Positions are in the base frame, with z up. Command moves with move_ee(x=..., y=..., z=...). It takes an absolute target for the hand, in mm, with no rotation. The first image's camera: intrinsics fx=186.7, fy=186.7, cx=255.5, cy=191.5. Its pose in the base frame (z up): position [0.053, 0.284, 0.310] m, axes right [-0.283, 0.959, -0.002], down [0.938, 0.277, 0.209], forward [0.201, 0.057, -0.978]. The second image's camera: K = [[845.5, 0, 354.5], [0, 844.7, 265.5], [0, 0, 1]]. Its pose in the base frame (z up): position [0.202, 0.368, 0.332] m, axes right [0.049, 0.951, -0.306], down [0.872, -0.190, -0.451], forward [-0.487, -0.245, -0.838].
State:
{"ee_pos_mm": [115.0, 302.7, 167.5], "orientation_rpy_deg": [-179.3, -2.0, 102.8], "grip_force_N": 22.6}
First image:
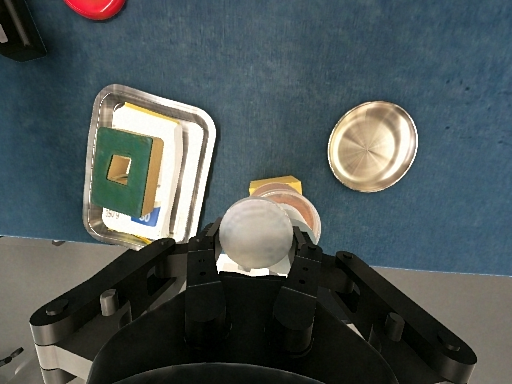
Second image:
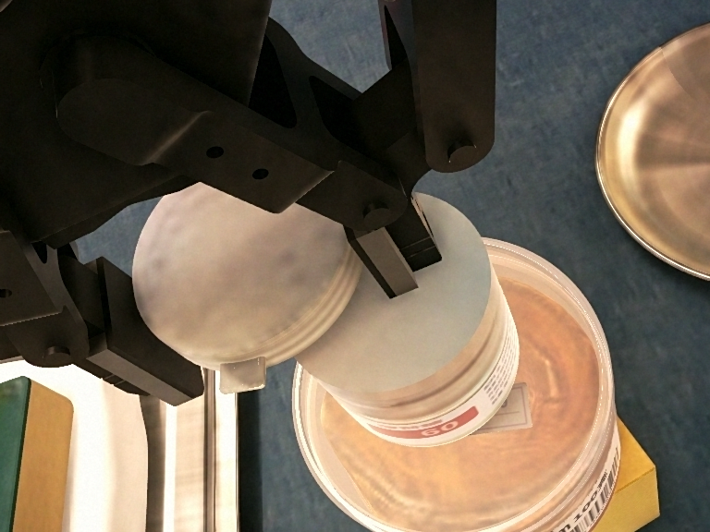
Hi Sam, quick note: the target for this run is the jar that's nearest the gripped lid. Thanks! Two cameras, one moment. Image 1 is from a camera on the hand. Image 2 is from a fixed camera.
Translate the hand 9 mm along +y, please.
move_ee(x=115.0, y=311.7, z=167.5)
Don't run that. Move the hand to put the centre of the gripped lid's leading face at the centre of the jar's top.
move_ee(x=124.0, y=329.8, z=163.1)
